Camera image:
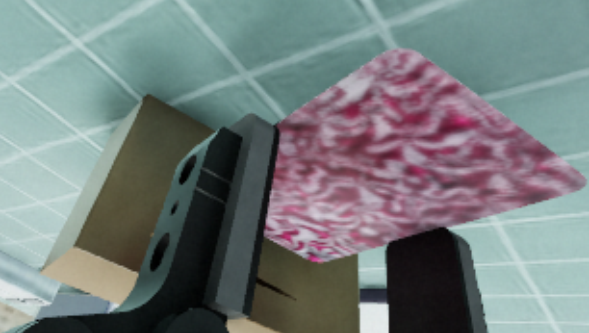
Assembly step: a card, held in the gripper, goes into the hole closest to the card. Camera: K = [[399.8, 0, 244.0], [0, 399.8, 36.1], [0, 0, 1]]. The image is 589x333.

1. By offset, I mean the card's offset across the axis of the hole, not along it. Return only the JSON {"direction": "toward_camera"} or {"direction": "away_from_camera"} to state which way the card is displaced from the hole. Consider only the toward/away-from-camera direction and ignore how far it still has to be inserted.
{"direction": "away_from_camera"}
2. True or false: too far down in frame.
False
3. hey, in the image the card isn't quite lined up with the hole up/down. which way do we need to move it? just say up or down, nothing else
down
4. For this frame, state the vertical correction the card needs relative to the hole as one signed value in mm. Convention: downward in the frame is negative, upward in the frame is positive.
-8 mm
